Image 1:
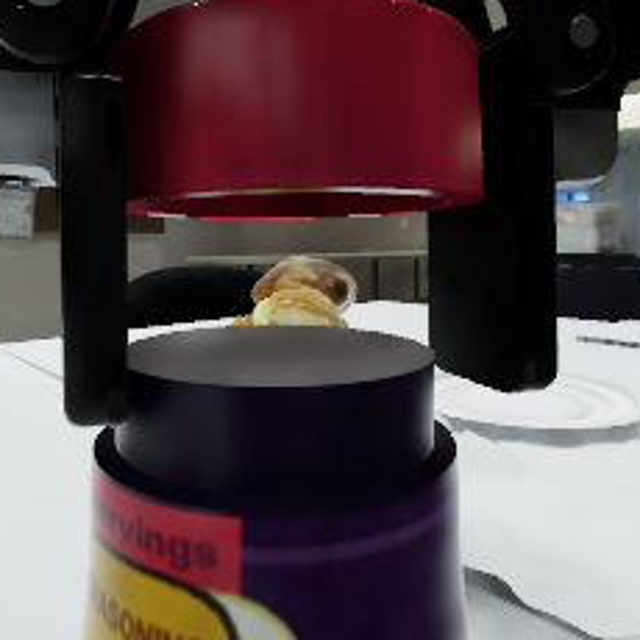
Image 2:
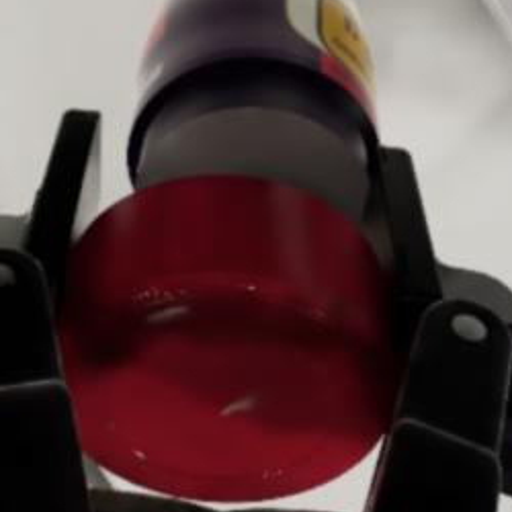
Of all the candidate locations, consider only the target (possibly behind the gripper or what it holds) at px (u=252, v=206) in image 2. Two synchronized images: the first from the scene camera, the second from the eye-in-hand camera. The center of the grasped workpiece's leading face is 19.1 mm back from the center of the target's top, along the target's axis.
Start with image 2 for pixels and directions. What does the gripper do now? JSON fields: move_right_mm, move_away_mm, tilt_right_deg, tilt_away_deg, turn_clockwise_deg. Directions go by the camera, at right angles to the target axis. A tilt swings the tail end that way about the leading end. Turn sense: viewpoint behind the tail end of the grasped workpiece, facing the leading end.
{"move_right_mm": 3.9, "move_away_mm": -2.6, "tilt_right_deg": 0, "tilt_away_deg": -2, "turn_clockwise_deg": 0}

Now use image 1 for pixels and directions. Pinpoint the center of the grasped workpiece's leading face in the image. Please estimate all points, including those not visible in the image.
(295, 208)

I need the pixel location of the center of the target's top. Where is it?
(275, 347)

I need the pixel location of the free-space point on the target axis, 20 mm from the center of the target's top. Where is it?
(275, 200)

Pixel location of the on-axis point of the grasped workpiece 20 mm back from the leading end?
(292, 67)

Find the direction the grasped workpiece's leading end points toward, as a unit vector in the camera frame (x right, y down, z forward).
[0.02, 1.00, -0.01]

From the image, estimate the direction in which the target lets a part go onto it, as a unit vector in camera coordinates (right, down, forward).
[0.00, 1.00, 0.02]

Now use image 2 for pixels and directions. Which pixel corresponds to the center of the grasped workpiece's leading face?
(224, 295)

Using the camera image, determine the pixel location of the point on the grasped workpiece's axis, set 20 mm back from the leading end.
(219, 401)

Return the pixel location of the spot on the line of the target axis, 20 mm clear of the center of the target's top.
(249, 288)

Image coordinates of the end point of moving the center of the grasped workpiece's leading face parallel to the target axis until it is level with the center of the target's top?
(229, 216)

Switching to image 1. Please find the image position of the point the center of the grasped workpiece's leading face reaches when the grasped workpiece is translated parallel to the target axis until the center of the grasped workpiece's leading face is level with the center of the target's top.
(294, 342)
